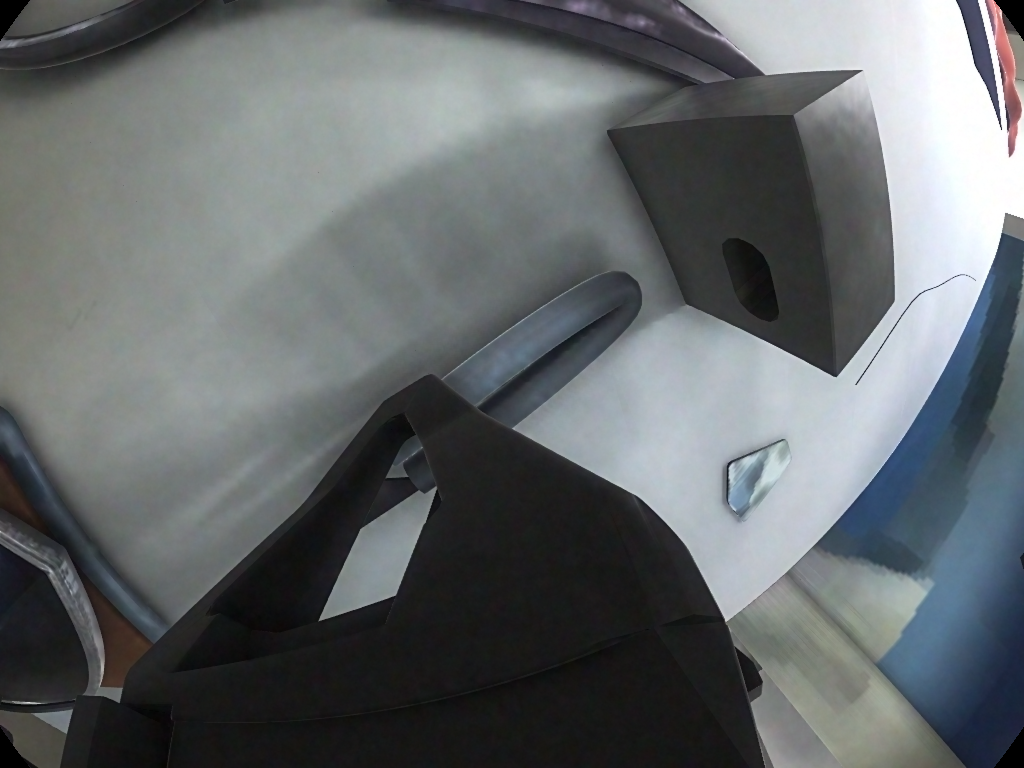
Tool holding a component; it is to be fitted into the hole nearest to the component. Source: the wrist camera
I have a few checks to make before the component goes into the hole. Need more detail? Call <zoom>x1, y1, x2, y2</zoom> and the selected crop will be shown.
<zoom>430, 0, 940, 510</zoom>
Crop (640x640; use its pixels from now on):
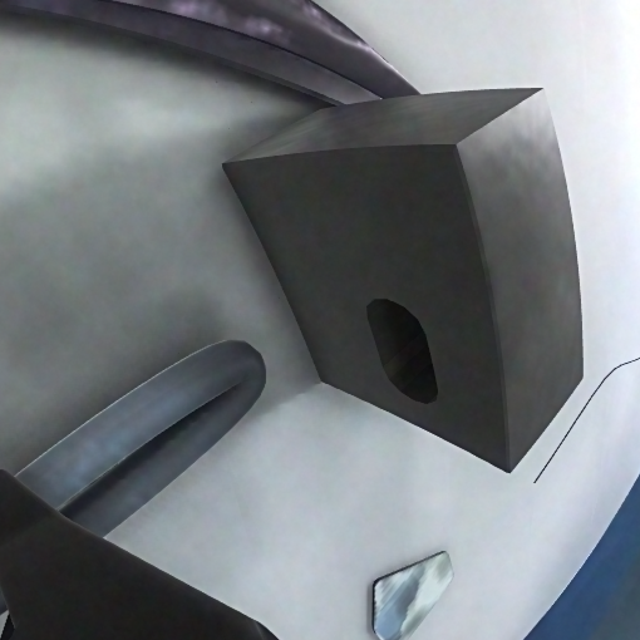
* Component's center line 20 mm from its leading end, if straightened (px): (180, 417)
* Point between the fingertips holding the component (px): (16, 530)
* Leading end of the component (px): (258, 356)
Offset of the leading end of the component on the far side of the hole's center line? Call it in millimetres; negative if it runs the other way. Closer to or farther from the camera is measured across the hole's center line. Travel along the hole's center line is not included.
8.3
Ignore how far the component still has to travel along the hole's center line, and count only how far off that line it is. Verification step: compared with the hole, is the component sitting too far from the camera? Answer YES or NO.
YES
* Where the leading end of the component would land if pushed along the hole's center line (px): (331, 298)
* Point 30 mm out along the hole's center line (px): (296, 446)
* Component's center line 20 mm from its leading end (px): (180, 415)
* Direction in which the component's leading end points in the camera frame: [0.79, -0.61, 0.07]
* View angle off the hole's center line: 56 deg
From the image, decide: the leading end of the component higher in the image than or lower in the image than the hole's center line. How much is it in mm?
17.4 mm higher
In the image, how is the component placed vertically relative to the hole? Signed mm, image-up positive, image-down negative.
+17.4 mm
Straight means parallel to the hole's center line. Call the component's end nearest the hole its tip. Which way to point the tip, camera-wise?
Toward the camera.
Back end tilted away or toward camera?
toward
